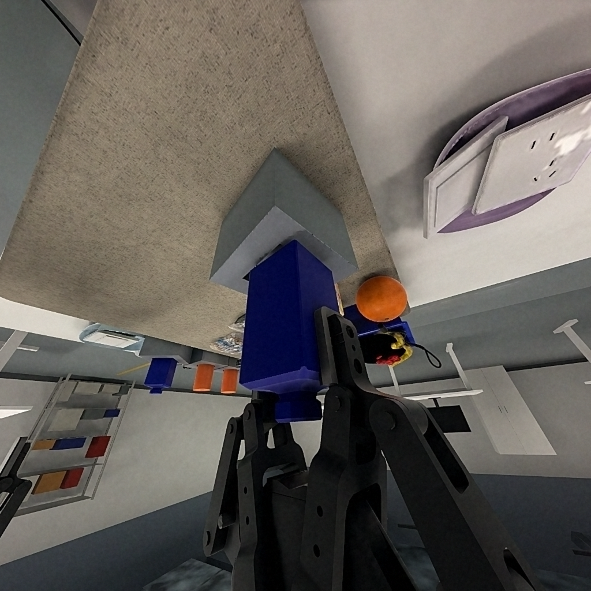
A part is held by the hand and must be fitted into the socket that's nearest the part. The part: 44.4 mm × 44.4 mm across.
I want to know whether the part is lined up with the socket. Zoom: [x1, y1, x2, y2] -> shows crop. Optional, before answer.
[160, 100, 490, 430]
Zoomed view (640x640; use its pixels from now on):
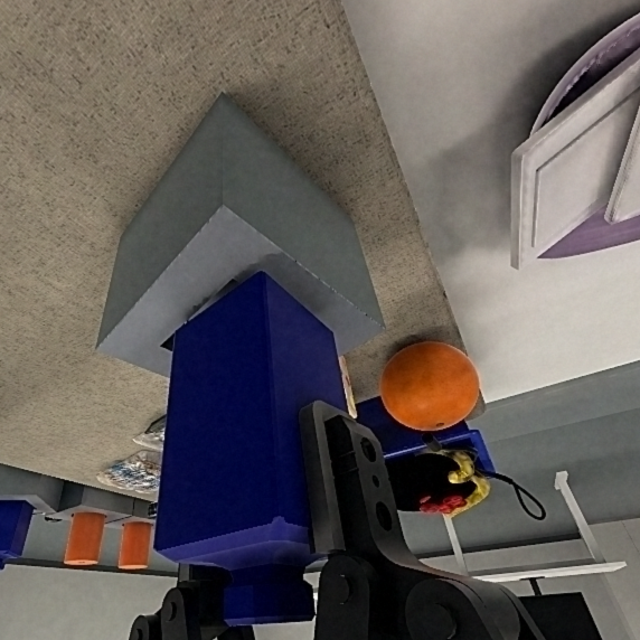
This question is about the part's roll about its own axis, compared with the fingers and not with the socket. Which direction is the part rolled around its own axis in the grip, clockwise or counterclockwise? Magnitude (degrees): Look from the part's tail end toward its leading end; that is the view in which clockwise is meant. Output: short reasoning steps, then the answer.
Across its leading end, its midline runs from (215,355) to (302,303)
Square in the fingers, that would run from (219,357) to (298,300)
So it's rolled about 6° clockwise
Answer: 6° clockwise
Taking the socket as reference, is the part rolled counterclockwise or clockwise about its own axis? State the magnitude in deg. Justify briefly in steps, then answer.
Across its leading end, its midline runs from (215,355) to (302,303)
Matched to the socket, that would run from (220,357) to (297,299)
So it's rolled about 6° clockwise
Answer: 6° clockwise
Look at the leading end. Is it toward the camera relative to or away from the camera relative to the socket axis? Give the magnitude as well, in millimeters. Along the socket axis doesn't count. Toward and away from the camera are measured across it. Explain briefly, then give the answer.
Leading end at (255,331), socket at (241,340)
Gap along the axis ≈ 6.8 mm
Pushed straight in, it lands at (254,318)
Its miss has a component of 21.6 px toward the camera
Scale that way ≈ 1.58 px/mm
Offset = 21.6 / 1.58 = 13.7 mm
Answer: 13.7 mm toward
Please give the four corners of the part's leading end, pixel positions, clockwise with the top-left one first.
(173,330), (261,266), (334,332), (251,376)
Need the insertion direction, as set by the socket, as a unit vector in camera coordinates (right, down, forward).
[-0.06, -0.84, 0.54]
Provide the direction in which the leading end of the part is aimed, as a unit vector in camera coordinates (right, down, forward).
[-0.05, -0.84, 0.55]
